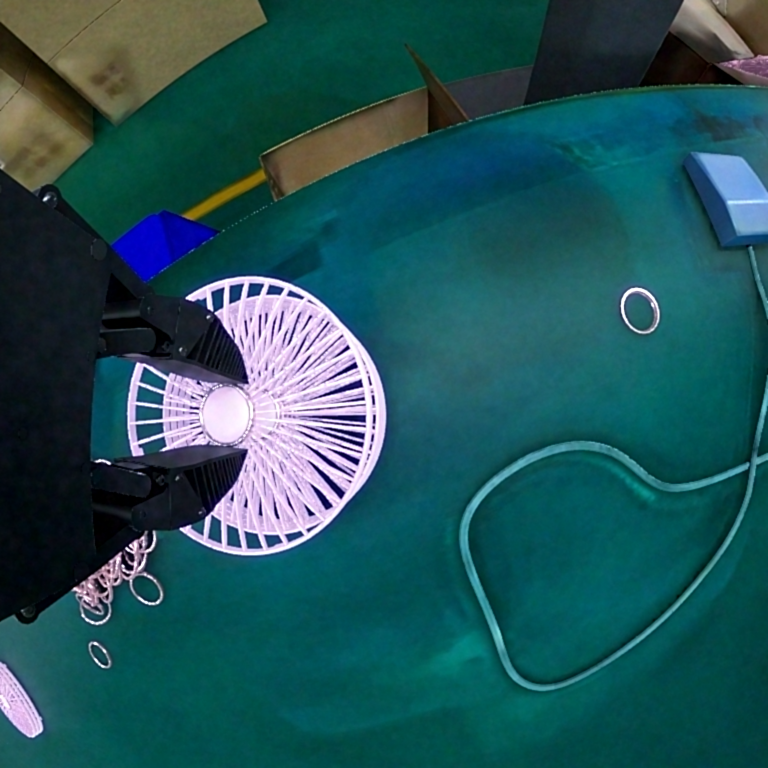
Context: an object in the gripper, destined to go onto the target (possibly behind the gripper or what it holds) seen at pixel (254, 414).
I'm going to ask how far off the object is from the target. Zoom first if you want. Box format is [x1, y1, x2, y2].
[150, 230, 500, 580]
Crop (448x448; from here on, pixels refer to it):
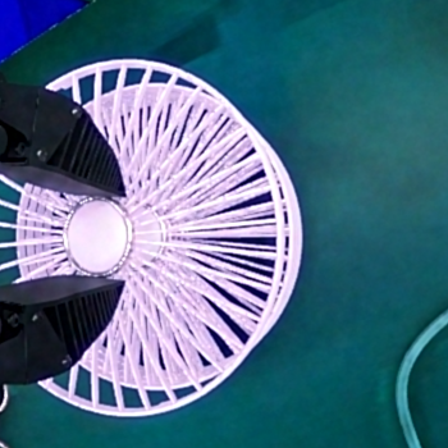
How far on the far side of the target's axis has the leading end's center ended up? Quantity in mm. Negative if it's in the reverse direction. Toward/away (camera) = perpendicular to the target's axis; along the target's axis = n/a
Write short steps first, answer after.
Leading end at (110, 237), target at (133, 236)
Gap along the axis ≈ 22.9 mm
Pushed straight on, it lands at (134, 237)
Its miss has a component of 1.1 px toward the camera
Scale that way ≈ 2.02 px/mm
Offset = 1.1 / 2.02 = 0.5 mm
=> -0.5
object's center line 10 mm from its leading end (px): (98, 236)
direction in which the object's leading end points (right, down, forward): [0.12, 0.09, 0.99]
